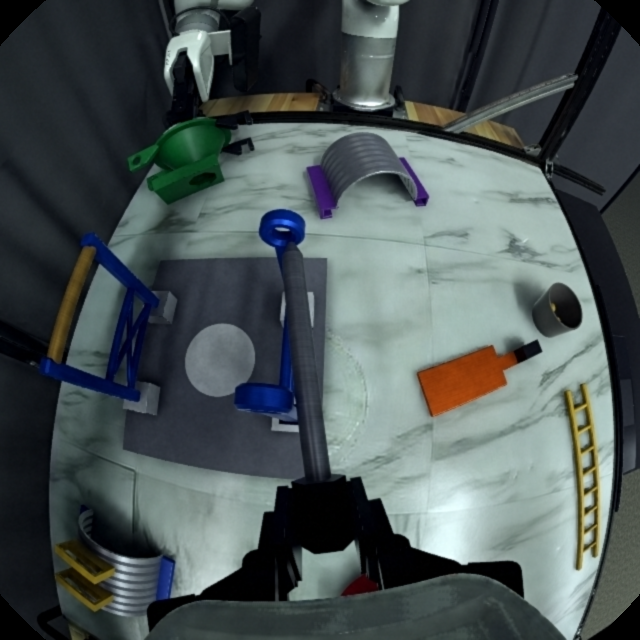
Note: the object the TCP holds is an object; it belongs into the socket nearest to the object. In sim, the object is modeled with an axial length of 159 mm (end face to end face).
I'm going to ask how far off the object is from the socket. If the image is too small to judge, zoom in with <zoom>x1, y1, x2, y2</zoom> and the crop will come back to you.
<zoom>240, 210, 340, 310</zoom>
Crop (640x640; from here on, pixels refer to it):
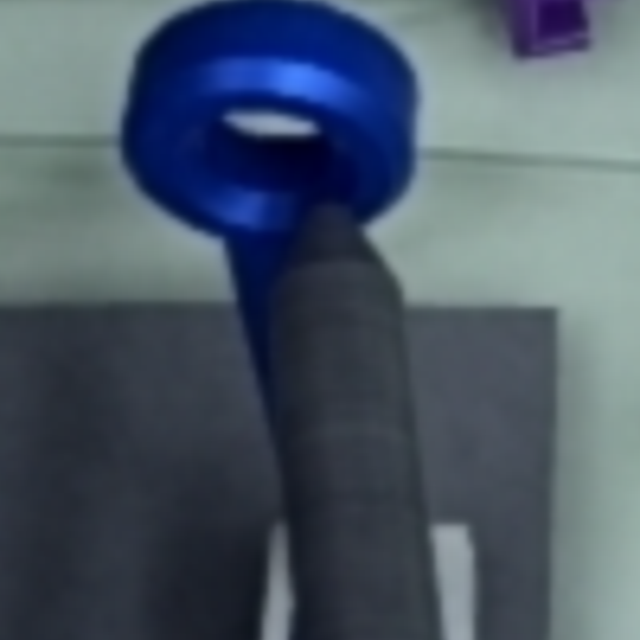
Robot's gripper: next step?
Tilt the object's back end 9 deg left, pivoting on its leading end. Shift the object 6.2 mm left and 3.5 mm away from the camera. Then slide it straight in.
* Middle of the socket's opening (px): (263, 173)
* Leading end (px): (326, 213)
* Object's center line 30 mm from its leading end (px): (356, 506)
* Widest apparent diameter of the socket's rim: 174 px
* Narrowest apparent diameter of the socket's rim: 105 px
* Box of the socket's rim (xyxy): [177, 118, 350, 224]
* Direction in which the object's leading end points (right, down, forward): [-0.13, -0.93, 0.35]
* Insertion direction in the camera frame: [0.04, -0.93, 0.37]
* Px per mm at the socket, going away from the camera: 6.5
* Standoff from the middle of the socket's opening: 6.5 mm
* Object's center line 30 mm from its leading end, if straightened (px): (295, 505)
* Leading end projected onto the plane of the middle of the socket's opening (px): (333, 157)
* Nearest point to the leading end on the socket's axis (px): (256, 228)
